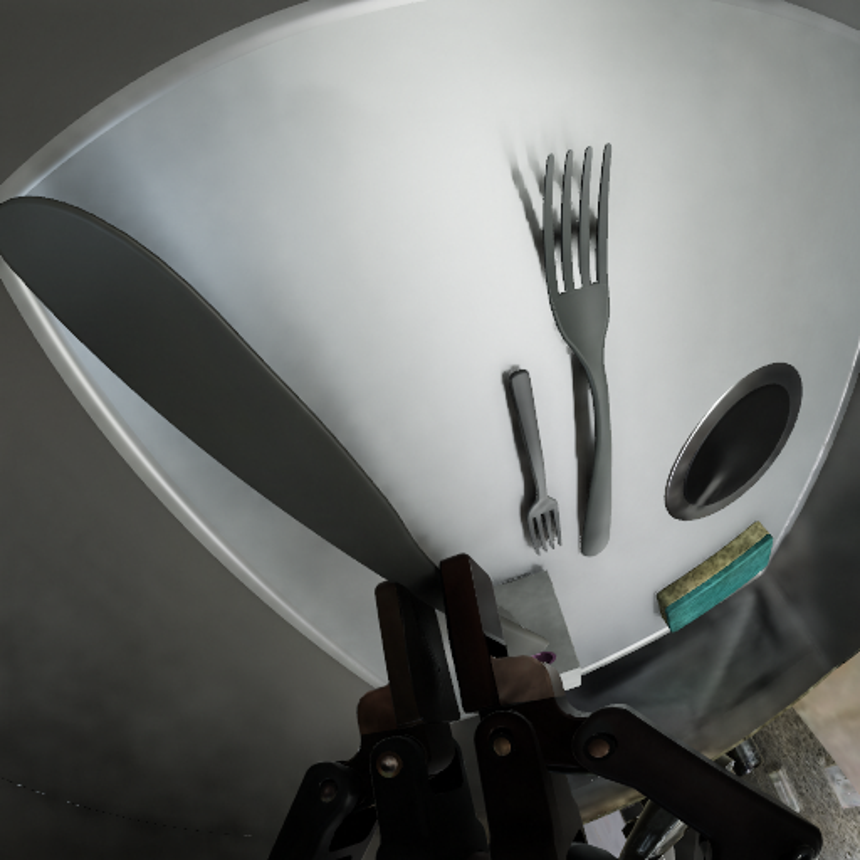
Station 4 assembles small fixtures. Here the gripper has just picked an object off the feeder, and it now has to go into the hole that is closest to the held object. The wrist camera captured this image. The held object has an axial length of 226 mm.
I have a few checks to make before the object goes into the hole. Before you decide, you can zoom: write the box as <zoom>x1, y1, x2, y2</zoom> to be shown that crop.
<zoom>470, 530, 640, 700</zoom>
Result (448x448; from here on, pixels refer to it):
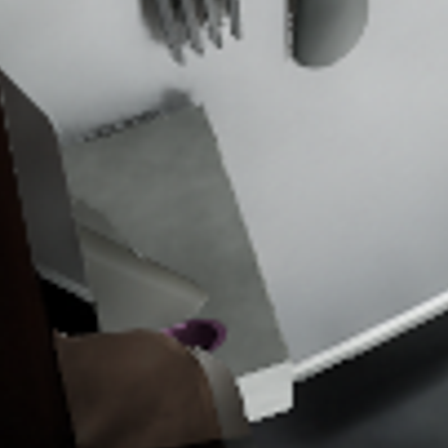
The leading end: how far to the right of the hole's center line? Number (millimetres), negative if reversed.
3.1
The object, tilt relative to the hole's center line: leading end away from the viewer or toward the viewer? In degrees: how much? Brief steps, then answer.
Leading end at (167, 319)
30 mm back along its center line: (123, 290)
If it were straight, that would be at (149, 260)
The difference has a component of 18.5 px toward the viewer
At about 5.74 px/mm, that's 18.5 / 5.74 = 3.2 mm
Its tail end leans asin(3.2 / 30) = 6° that way, so its leading end points away from the viewer
So: away, 6°
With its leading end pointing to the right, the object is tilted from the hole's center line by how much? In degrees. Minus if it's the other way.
10
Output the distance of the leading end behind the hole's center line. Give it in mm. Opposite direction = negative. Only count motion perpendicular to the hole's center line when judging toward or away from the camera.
4.8
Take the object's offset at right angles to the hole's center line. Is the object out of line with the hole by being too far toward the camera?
No
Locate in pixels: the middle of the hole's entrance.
(157, 348)
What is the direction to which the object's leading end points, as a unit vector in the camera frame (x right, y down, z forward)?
[0.43, 0.59, 0.69]
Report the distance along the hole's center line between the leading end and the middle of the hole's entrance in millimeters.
Unclear at this size: about 0 to 4 mm. A closer look would settle it.
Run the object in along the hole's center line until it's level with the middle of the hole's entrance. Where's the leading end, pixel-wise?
(167, 320)
